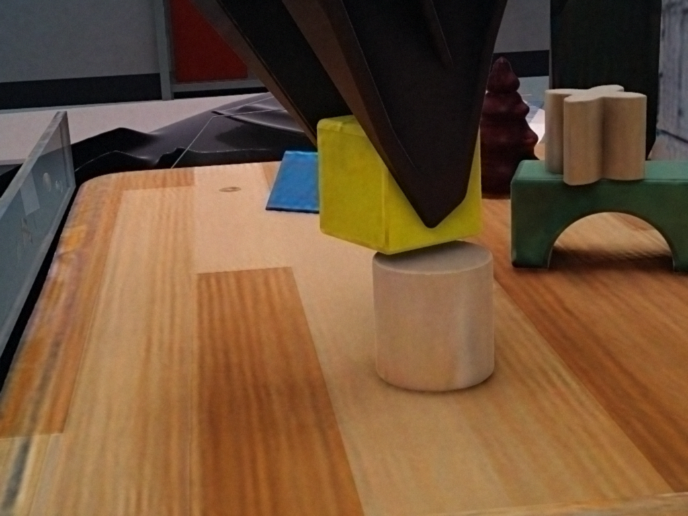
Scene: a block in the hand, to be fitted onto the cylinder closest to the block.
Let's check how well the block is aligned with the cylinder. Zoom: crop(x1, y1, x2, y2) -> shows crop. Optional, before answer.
crop(240, 130, 550, 440)
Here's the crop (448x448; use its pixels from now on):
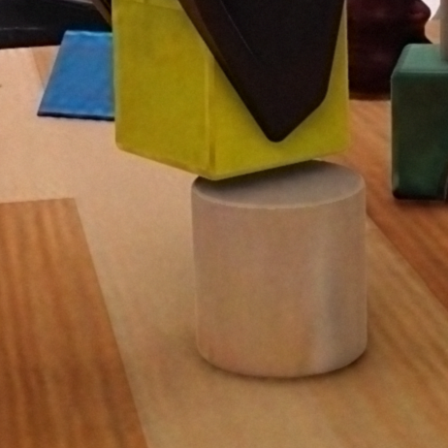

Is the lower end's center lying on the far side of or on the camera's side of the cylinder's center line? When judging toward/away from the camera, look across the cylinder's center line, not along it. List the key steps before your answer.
Lower end at (231, 151), cylinder at (277, 179)
Gap along the axis ≈ 2.2 mm
Pushed straight on, it lands at (231, 164)
Its miss has a component of 16.5 px away from the camera
Scale that way ≈ 1.62 px/mm
Offset = 16.5 / 1.62 = 10.2 mm
=> far side

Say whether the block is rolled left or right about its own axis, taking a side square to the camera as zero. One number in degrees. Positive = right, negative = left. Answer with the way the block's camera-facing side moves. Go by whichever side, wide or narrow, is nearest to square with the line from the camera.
35

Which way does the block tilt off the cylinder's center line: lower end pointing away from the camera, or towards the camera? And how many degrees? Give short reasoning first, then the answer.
Lower end at (231, 151)
10 mm back along its center line: (229, 94)
If it were straight, that would be at (229, 95)
The difference has a component of 0.3 px away from the camera
At about 1.36 px/mm, that's 0.3 / 1.36 = 0.2 mm
Its upper end leans asin(0.2 / 10) = 1° that way, so its lower end points towards the camera
=> towards, 1°

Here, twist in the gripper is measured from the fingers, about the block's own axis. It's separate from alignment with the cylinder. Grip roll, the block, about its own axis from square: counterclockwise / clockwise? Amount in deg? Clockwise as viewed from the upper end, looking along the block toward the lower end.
counterclockwise, 5°

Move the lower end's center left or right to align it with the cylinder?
right

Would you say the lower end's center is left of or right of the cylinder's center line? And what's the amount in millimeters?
left, 7.6 mm

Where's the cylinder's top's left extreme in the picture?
(190, 182)

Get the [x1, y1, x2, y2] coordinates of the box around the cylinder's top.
[192, 156, 365, 205]

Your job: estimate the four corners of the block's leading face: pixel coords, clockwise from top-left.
(113, 151), (249, 124), (352, 152), (210, 183)

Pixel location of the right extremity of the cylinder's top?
(365, 177)

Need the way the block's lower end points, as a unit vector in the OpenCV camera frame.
[0.05, 0.97, 0.26]

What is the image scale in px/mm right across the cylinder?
6.0
